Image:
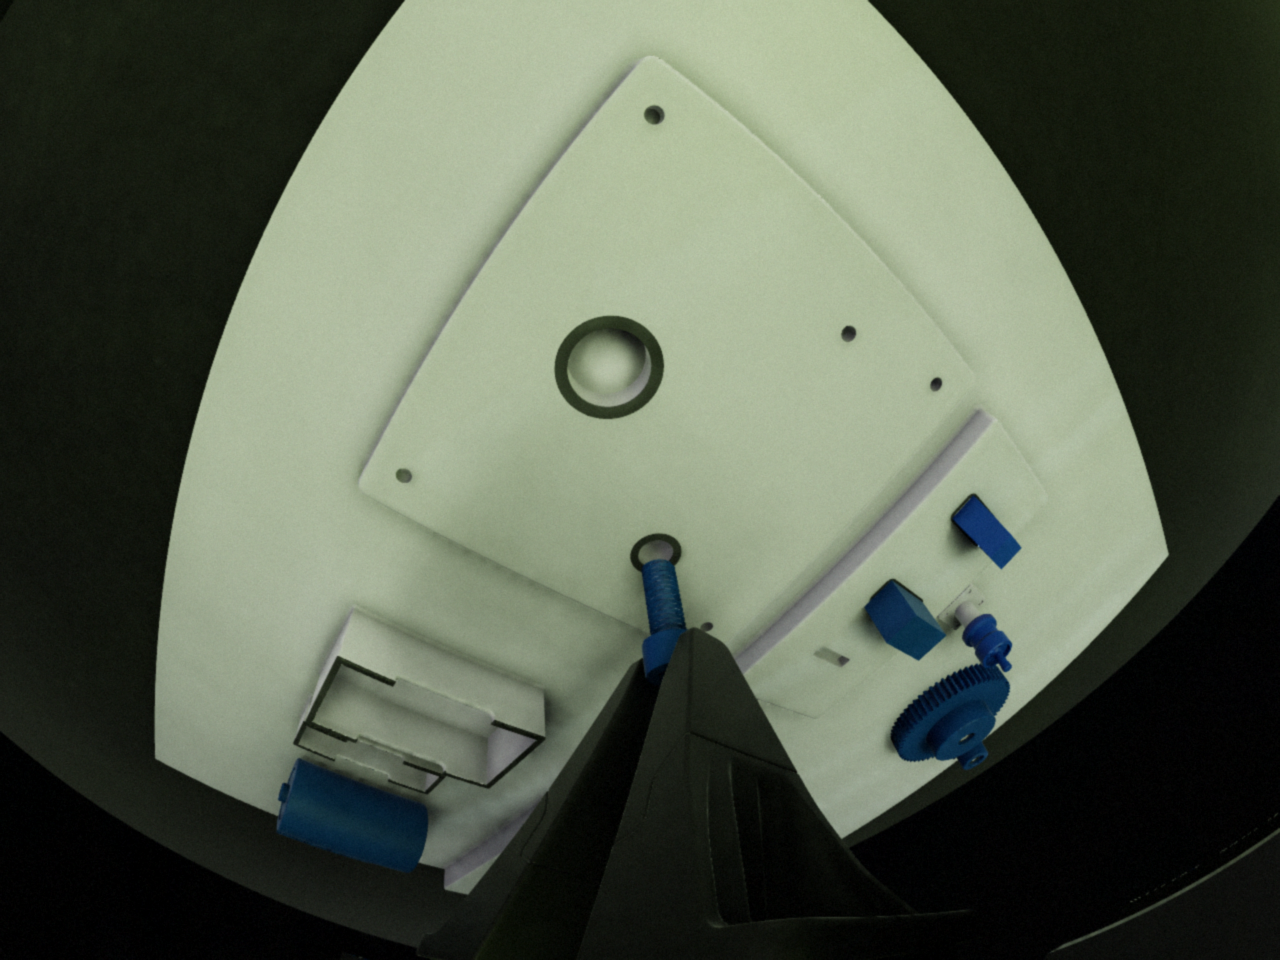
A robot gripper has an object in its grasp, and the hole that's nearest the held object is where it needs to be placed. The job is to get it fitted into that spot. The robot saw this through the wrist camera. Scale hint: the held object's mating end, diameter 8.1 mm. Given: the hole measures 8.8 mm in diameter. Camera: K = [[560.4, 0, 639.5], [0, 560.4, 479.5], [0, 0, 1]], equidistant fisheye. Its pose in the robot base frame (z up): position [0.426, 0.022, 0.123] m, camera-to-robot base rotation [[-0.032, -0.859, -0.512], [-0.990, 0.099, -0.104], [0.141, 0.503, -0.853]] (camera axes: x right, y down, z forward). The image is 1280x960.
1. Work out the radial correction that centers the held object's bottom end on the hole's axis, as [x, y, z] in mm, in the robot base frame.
[0.4, -0.4, 0.0]
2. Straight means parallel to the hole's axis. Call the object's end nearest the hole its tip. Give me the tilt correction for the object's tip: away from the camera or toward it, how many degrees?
Away from the camera, 13°
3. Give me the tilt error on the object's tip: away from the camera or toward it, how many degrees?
Toward the camera, 13°
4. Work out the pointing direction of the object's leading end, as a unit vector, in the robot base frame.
[0.24, -0.03, -0.97]
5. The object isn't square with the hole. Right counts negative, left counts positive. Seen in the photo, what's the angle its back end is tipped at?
4°
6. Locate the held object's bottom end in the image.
(658, 569)
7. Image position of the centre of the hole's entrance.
(656, 554)
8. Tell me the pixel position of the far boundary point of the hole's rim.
(659, 567)
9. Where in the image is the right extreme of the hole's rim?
(673, 549)
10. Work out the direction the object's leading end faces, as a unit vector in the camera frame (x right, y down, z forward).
[-0.11, -0.70, 0.71]
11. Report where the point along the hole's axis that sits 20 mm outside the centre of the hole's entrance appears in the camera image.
(670, 609)
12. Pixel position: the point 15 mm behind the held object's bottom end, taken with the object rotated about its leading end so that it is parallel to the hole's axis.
(669, 611)
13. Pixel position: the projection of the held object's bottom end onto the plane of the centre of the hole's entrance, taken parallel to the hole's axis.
(654, 555)
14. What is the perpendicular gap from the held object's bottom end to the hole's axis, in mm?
0.5
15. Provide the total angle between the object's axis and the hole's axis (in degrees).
14
